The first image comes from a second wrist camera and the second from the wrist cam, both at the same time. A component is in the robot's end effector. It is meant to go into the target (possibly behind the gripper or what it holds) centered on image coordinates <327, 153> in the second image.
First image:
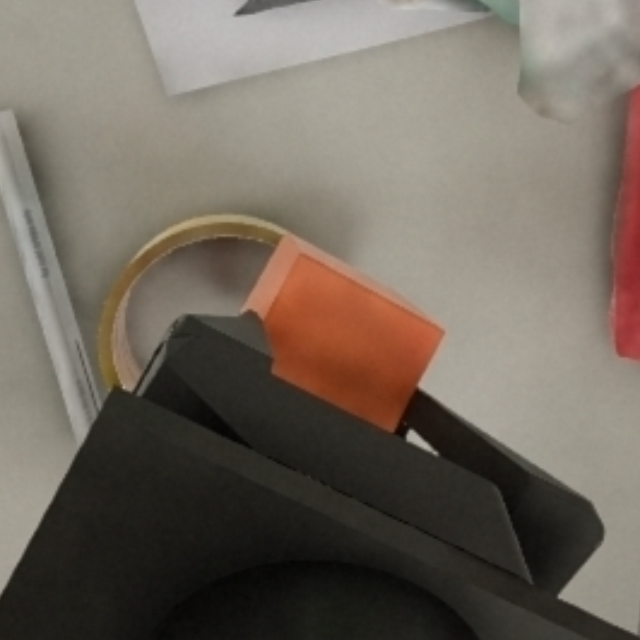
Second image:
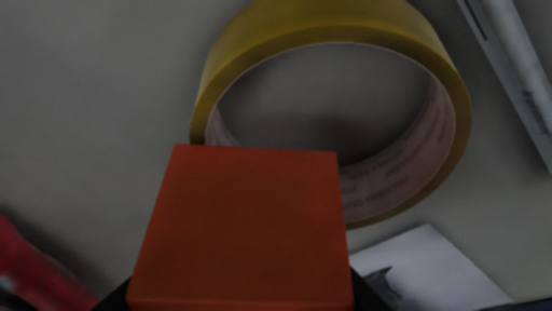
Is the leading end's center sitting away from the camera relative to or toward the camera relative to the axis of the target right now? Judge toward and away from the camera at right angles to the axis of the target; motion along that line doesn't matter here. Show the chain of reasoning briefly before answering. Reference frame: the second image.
The second image: leading end at (253, 201), target at (327, 153)
The first image: leading end at (310, 325), target at (226, 339)
Let g be the gap along the axis, d the offset away from the second image's camera, and s the offset to the right in the second image
s ≈ -24.8 mm
In the second image it looks 12.7 mm out along the axis: 0.68 g + 0.73 d + 0.1 s = 12.7
In the first image it looks -5.9 mm out along the axis: 0.28 g - 0.91 d - 0.31 s = -5.9
Solving: g = 4.7 mm, d = 16.4 mm
Answer: away

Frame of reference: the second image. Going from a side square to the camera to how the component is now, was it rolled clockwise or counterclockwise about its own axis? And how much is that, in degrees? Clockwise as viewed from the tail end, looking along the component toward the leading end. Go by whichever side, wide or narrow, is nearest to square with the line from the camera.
1° counterclockwise

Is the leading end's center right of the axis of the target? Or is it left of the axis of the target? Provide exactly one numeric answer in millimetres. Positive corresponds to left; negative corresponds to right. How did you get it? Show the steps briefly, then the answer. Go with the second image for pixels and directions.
Leading end at (253, 201), target at (327, 153)
Gap along the axis ≈ 4.9 mm
Pushed straight in, it lands at (254, 190)
Its miss has a component of 74.5 px left
Scale that way ≈ 3.01 px/mm
Offset = 74.5 / 3.01 = 24.8 mm
Answer: 24.8

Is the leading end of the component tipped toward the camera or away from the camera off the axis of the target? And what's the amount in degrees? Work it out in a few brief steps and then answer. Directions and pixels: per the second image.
Leading end at (253, 201)
30 mm back along its center line: (248, 282)
If it were straight, that would be at (248, 282)
The difference has a component of 0.5 px away from the camera
At about 1.89 px/mm, that's 0.5 / 1.89 = 0.3 mm
Its tail end leans asin(0.3 / 30) = 1° that way, so its leading end points toward the camera
Answer: 1° toward
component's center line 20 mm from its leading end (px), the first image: (316, 341)
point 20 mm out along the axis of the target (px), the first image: (224, 357)
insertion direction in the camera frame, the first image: [-0.12, -0.06, 0.99]
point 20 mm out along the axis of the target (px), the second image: (334, 201)
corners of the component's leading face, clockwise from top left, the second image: (173, 141), (336, 149), (314, 247), (188, 242)
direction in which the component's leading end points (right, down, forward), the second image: [0.00, -0.68, 0.73]
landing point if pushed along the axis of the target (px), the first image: (308, 321)
